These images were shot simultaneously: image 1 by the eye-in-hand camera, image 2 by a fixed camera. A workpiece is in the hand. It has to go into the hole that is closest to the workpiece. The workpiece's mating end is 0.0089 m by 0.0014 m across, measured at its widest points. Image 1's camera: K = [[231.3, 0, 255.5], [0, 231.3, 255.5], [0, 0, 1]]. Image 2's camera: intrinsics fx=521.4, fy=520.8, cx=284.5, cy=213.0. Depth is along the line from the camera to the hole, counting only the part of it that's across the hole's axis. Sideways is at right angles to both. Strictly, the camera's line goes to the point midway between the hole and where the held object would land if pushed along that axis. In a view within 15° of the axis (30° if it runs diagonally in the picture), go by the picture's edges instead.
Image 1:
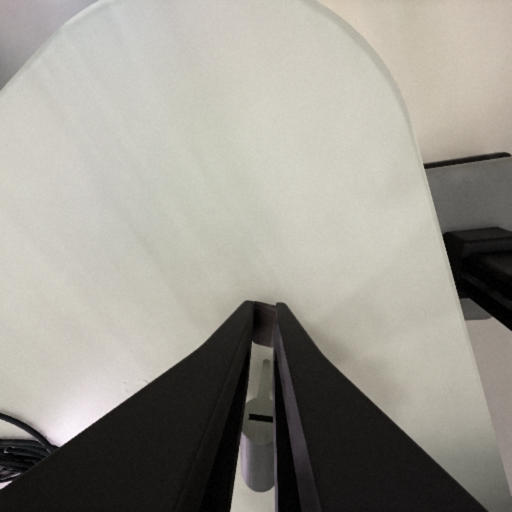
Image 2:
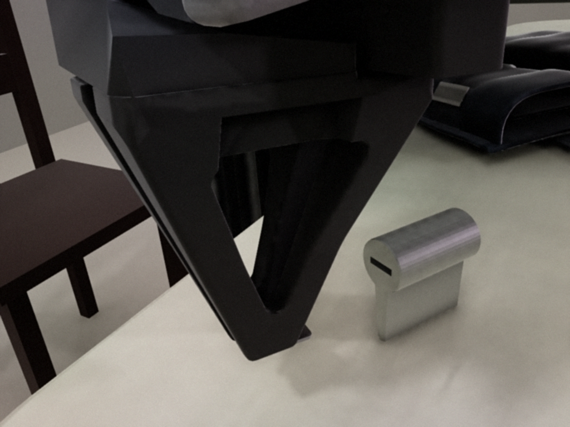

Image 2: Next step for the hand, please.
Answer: Tilt the workpiece's tail end 6 degrees down in the image and 5 degrees away from the camera, pivoting on its leading end. Roll it 13 degrees counterclockwise, as seen from its tail end. Move the workpiece 7.3 mm up in the image and 5.8 mm towards the camera. Then push it straight in.
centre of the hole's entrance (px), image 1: x=261, y=418
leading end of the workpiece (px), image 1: x=263, y=344
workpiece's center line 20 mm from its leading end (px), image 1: x=264, y=304
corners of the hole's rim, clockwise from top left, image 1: x=249, y=413, x=274, y=416, x=273, y=422, x=248, y=419
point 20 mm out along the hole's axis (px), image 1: x=261, y=382
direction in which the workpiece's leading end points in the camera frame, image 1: [0.00, 0.86, 0.52]
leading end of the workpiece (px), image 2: x=305, y=326
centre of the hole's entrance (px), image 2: x=380, y=266
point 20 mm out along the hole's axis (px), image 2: x=326, y=288
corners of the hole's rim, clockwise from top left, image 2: x=370, y=256, x=391, y=269, x=391, y=276, x=370, y=262
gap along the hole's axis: 28.3 mm
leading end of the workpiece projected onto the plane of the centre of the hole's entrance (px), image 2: x=381, y=292
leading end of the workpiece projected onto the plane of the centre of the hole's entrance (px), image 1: x=262, y=395
